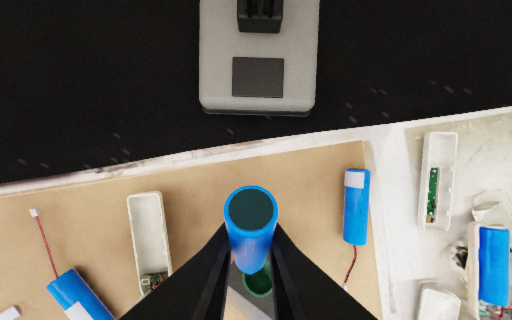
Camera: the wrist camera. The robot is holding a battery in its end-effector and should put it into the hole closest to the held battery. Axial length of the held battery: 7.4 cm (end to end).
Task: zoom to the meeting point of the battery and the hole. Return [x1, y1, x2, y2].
[160, 100, 380, 320]
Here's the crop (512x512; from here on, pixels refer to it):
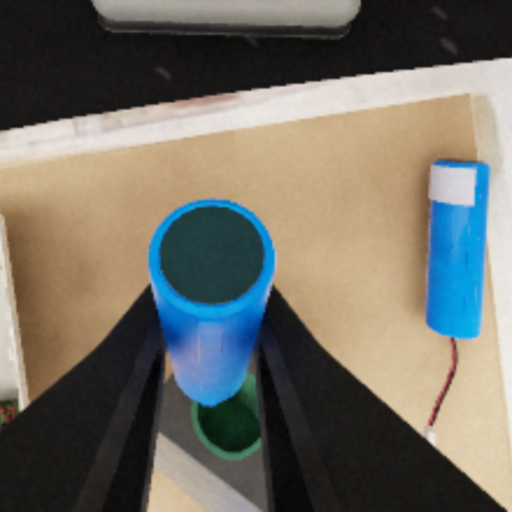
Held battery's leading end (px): (210, 363)
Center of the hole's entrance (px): (232, 410)
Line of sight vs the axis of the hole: 22°
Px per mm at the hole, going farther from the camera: 3.3
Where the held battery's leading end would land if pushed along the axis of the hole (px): (209, 402)
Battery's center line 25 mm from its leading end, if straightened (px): (211, 316)
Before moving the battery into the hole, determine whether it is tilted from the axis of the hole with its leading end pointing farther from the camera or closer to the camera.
Farther
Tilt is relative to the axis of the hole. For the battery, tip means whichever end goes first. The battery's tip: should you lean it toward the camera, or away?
toward
